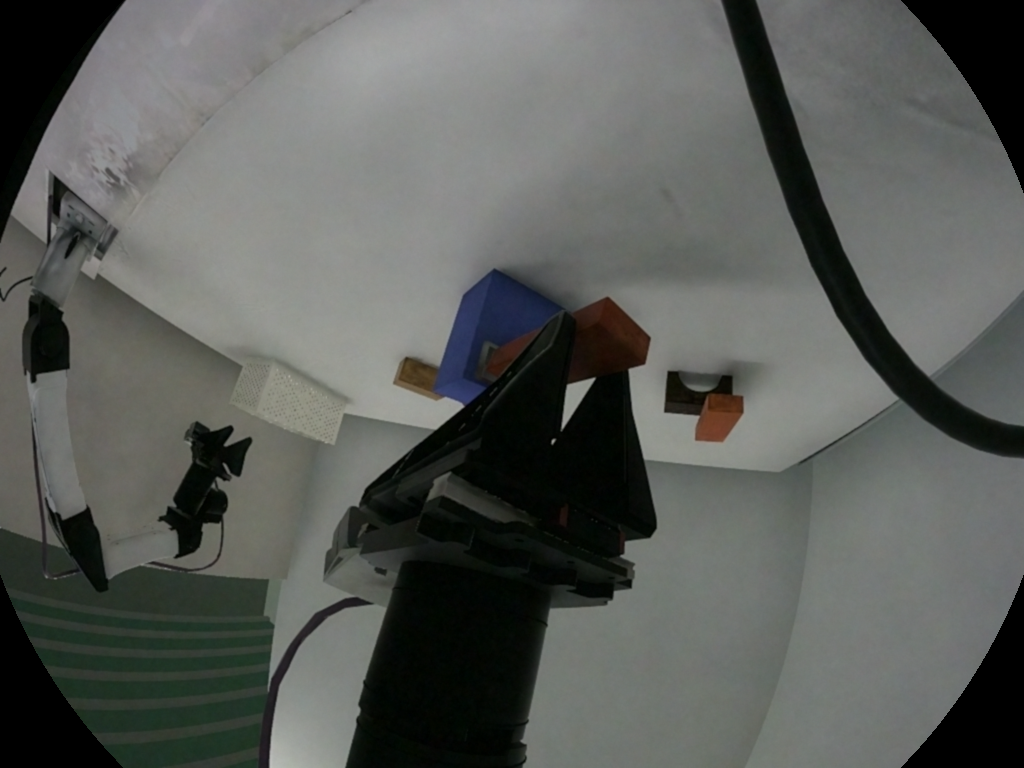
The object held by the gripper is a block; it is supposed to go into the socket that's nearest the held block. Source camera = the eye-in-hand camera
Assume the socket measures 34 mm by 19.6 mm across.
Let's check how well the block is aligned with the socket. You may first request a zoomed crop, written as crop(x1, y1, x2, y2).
crop(430, 240, 700, 510)
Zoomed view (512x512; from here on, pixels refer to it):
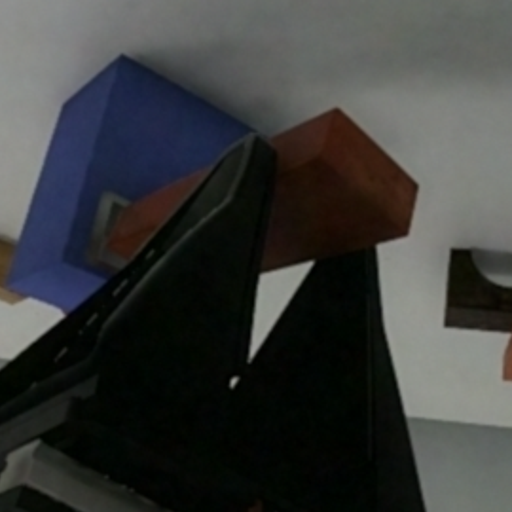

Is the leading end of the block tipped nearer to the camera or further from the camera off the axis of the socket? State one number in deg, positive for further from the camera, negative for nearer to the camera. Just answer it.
0

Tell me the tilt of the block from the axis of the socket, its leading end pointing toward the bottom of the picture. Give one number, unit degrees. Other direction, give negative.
-1

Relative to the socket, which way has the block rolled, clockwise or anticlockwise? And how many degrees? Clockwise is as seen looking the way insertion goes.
10 deg clockwise

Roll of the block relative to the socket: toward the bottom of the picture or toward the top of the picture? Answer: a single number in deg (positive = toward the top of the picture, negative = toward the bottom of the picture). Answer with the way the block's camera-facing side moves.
10

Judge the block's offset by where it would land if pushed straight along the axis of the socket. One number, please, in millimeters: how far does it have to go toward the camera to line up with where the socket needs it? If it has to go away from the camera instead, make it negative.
-3.8 mm

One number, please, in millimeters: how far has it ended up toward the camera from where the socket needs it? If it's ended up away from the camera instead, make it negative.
+3.8 mm

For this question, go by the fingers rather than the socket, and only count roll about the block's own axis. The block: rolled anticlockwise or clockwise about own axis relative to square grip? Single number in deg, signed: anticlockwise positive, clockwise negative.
2

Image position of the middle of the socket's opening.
(151, 250)

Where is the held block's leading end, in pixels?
(150, 252)

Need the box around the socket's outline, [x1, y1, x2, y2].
[96, 200, 200, 297]

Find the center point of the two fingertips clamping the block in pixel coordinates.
(271, 213)

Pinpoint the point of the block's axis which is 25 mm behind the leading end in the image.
(199, 234)

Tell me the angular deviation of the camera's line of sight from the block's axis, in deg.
34

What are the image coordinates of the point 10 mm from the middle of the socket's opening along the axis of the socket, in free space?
(168, 243)

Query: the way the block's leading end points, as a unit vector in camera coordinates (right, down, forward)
[-0.54, 0.17, 0.83]

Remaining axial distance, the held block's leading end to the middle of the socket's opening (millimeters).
4.9 mm

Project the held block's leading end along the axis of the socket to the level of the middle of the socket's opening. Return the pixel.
(142, 255)

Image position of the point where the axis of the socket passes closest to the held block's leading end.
(159, 246)
